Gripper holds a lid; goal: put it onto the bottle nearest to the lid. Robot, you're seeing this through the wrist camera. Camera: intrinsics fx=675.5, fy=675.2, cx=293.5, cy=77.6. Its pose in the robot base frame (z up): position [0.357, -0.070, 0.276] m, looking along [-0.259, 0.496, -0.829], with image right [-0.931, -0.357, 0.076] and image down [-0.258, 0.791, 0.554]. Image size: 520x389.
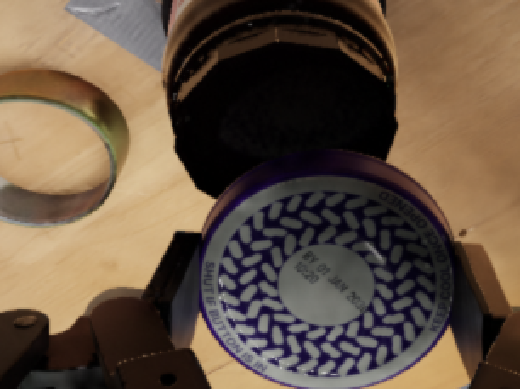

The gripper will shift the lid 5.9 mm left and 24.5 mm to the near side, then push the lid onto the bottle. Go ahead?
Not yet. Swing the lid's tail end 5° right and 15° to the far side, pivoting on its leading end. Then make that move, and push it straight on.
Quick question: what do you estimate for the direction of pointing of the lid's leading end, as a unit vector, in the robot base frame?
[-0.19, 0.19, -0.96]
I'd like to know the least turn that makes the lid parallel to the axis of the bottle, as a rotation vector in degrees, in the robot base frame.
[-11, -11, 0]
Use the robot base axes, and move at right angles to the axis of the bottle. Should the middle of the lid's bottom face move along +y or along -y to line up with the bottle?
-y
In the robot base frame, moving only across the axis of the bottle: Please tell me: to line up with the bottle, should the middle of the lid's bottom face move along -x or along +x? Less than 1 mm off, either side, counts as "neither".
+x
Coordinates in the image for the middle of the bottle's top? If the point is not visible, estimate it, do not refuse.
[286, 137]
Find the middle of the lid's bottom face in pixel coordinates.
[325, 265]
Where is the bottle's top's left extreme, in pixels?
[174, 152]
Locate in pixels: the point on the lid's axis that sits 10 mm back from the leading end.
[326, 289]
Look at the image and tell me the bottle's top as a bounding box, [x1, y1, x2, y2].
[175, 42, 397, 216]
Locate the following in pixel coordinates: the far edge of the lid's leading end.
[335, 369]
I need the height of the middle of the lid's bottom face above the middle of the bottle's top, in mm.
23.8 mm
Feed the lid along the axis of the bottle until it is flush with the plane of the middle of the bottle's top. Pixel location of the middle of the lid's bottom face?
[316, 200]
